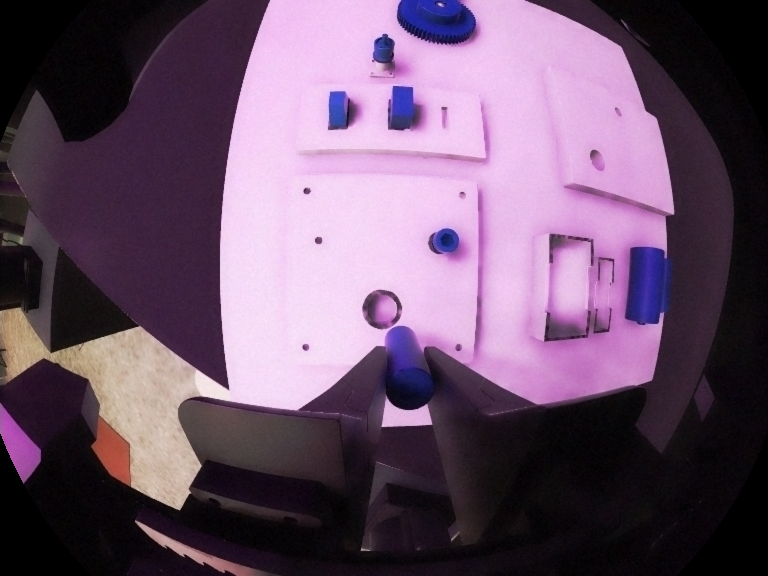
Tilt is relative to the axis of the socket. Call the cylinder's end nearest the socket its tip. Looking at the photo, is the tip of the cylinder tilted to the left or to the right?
To the right.

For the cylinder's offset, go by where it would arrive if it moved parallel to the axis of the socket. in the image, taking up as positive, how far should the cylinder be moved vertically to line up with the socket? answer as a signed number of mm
+11 mm

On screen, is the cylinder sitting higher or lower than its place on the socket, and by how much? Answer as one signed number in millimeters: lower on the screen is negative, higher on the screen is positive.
-11 mm

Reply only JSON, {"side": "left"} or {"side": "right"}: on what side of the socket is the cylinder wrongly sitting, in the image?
{"side": "right"}

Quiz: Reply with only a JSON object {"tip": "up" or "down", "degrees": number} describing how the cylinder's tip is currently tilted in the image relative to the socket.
{"tip": "up", "degrees": 3}
